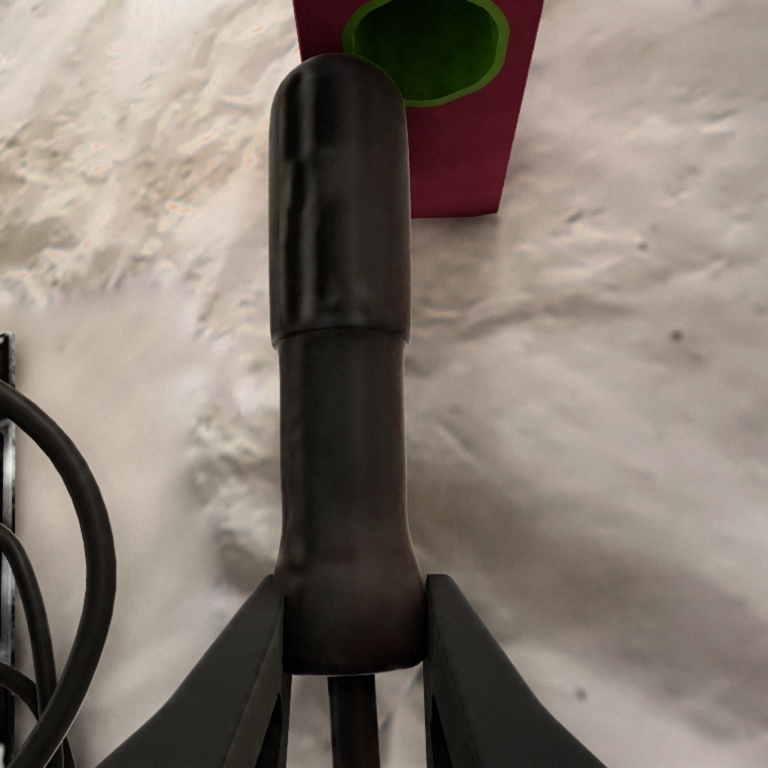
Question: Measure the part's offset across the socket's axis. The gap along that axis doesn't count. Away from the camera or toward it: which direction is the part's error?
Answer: Toward the camera.
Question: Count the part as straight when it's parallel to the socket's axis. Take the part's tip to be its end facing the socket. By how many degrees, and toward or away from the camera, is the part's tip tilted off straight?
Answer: 8.9 degrees, toward the camera.
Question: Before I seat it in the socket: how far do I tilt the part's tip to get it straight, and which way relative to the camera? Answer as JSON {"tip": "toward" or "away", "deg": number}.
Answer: {"tip": "away", "deg": 8.9}
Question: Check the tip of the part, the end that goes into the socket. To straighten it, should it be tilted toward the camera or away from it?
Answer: Away from it
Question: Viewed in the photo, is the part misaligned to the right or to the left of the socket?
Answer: Left
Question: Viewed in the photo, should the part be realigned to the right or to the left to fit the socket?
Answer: Right
